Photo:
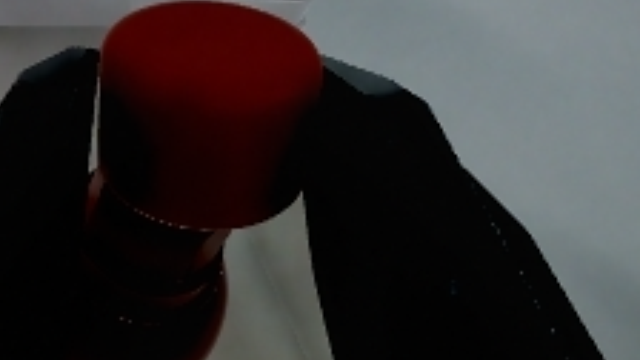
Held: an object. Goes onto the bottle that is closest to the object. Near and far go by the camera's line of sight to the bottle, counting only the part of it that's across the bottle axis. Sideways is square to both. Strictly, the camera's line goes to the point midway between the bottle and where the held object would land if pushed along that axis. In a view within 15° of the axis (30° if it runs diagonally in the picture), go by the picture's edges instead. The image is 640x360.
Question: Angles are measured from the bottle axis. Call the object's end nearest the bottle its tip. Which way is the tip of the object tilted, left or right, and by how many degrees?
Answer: Right, 19 degrees

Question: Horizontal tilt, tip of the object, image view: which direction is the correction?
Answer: Left

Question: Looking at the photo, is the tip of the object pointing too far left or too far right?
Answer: It's pointing too far right.

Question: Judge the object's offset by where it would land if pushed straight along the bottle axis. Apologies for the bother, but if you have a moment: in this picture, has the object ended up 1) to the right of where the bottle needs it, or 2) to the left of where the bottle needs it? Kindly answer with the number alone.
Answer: 1

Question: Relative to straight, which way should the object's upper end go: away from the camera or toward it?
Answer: Its upper end should go toward the camera.

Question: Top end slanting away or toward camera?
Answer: away

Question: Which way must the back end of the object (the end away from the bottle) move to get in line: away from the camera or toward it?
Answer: Toward it

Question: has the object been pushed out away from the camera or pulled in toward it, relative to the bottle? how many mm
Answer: pulled in toward the camera, 5 mm
